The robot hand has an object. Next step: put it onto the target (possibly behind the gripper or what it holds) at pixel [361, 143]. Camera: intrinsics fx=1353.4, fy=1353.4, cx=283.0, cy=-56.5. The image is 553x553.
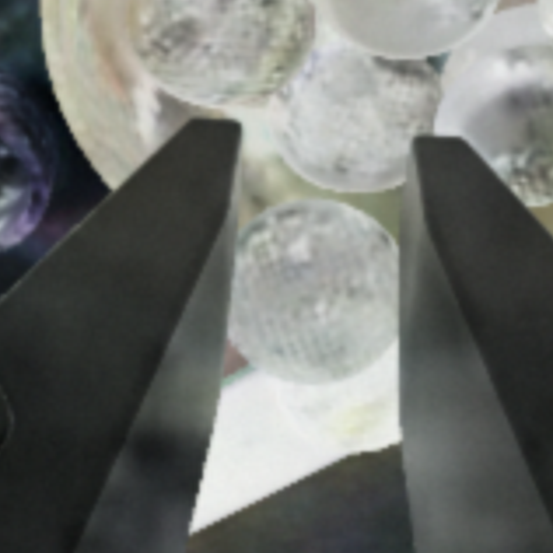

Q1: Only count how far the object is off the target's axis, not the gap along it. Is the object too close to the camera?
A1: No.
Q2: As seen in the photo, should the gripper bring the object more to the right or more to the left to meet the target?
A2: It should bring it more to the right.
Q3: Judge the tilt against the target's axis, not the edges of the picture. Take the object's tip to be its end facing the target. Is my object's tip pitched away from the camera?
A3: Yes.
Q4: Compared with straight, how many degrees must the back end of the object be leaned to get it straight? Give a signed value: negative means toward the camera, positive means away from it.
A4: +22°
